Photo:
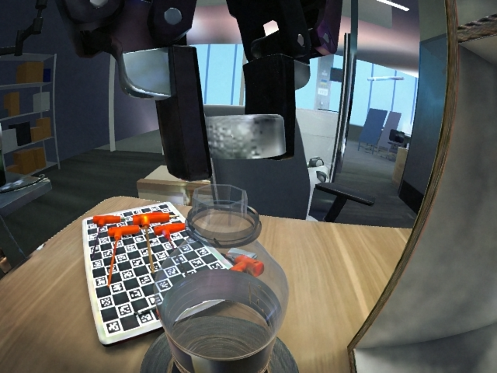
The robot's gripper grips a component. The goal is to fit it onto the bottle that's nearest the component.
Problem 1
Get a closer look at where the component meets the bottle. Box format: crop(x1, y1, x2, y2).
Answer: crop(180, 70, 360, 250)
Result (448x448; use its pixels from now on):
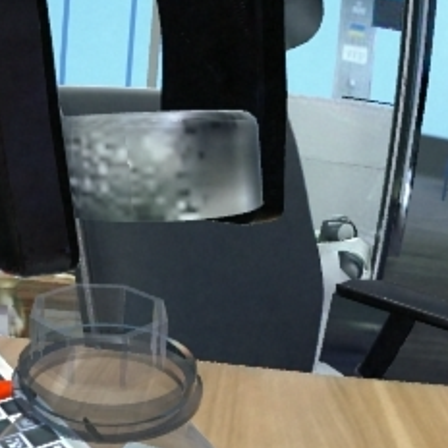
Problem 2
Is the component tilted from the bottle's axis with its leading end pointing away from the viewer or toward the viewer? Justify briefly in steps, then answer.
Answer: If it were straight, the component would be seen about 78° from end-on
It's seen about 81° from end-on
Its back end leans 81 - 78 = 3° away from the viewer, so its leading end points toward the viewer
Final answer: Toward
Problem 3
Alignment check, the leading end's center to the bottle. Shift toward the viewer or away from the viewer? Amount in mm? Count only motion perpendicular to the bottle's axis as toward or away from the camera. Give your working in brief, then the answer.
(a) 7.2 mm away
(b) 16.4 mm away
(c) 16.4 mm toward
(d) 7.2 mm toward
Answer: Leading end at x=158, y=202, bottle at x=98, y=308
Gap along the axis ≈ 18.1 mm
Pushed straight on, it lands at x=148, y=331
Its miss has a component of 20.8 px toward the viewer
Scale that way ≈ 2.9 px/mm
Offset = 20.8 / 2.9 = 7.2 mm
Final answer: a
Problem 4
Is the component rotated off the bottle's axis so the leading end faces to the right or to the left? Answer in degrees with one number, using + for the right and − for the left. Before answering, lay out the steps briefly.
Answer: Leading end at x=158, y=202
10 mm back along its center line: x=155, y=123
If it were straight, that would be at x=164, y=123
The difference has a component of 8.5 px to the left
At about 8.12 px/mm, that's 8.5 / 8.12 = 1.0 mm
Its back end leans asin(1.0 / 10) = 6° that way, so its leading end points to the right
Final answer: 6
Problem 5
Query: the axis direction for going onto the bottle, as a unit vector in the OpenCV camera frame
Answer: [-0.08, 0.93, 0.36]
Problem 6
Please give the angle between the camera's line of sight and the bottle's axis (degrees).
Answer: 67
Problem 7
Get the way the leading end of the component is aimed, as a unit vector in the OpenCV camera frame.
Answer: [0.03, 0.95, 0.31]
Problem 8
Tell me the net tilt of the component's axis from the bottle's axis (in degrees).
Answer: 7
